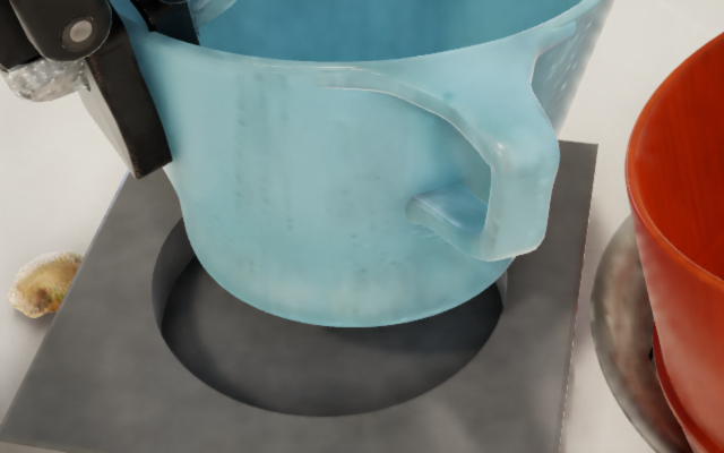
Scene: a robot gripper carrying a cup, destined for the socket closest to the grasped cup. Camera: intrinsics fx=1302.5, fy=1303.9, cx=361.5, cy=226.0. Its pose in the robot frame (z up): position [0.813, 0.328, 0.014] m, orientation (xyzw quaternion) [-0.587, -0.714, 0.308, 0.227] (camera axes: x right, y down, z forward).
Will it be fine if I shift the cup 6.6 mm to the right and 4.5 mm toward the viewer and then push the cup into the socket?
Not yet. That move goes the wrong way. Swing the cup's upper end 8 degrees toward the viewer, pivoting on its leading end. Shift the cup 6.6 mm to the left and 4.5 mm toward the viewer. Then slide it straight in.

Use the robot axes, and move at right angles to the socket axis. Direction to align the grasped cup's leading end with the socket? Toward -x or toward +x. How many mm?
6.1 mm +x

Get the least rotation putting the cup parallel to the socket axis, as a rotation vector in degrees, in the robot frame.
[-1, 8, 0]

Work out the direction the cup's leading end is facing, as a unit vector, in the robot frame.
[0.14, 0.01, -0.99]

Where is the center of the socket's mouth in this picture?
(328, 273)

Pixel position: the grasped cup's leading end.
(358, 224)

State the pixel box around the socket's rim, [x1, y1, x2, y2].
[151, 154, 506, 416]

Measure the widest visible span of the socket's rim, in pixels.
356

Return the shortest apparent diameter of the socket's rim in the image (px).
261

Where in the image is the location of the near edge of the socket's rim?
(337, 417)

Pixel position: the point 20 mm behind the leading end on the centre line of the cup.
(355, 142)

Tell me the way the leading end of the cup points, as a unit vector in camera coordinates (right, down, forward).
[0.02, 0.80, 0.60]

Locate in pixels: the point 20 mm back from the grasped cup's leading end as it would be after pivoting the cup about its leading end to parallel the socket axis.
(353, 151)

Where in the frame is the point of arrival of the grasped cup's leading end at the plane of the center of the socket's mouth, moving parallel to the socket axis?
(359, 255)

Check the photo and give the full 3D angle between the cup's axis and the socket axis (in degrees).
8
